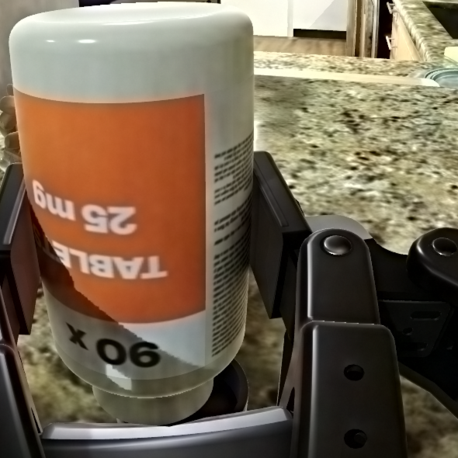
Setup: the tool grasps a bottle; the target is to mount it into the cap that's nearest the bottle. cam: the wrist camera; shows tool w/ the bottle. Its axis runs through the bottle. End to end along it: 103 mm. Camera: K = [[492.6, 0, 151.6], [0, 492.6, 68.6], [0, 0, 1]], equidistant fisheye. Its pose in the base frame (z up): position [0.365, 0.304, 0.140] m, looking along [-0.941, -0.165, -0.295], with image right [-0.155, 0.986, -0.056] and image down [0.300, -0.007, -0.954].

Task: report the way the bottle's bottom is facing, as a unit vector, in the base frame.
[0.09, 0.00, -1.00]
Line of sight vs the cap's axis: 36°
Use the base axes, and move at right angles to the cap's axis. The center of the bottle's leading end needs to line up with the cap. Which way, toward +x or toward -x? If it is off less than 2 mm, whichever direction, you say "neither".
neither
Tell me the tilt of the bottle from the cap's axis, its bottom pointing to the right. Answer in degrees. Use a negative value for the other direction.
-1
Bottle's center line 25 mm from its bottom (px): [148, 318]
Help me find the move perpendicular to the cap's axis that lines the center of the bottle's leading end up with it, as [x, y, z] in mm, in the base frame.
[-1.4, 7.6, 0.0]
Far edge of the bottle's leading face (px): [151, 341]
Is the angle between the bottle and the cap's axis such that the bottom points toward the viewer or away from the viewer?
Toward
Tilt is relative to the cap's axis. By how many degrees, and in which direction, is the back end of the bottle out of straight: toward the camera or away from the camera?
5°, away from the camera
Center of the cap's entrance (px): [180, 386]
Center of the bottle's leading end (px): [152, 380]
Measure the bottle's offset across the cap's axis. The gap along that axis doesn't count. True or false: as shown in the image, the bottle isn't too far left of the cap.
False
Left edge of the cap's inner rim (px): [119, 389]
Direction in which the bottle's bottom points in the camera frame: [0.05, 0.98, 0.20]
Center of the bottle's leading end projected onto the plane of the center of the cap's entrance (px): [153, 388]
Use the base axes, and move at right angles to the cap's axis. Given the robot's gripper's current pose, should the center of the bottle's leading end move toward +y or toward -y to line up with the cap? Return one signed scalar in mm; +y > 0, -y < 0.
7.6
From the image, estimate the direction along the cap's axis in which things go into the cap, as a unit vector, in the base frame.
[0.00, 0.00, -1.00]
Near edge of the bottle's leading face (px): [154, 425]
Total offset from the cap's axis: 7.8 mm
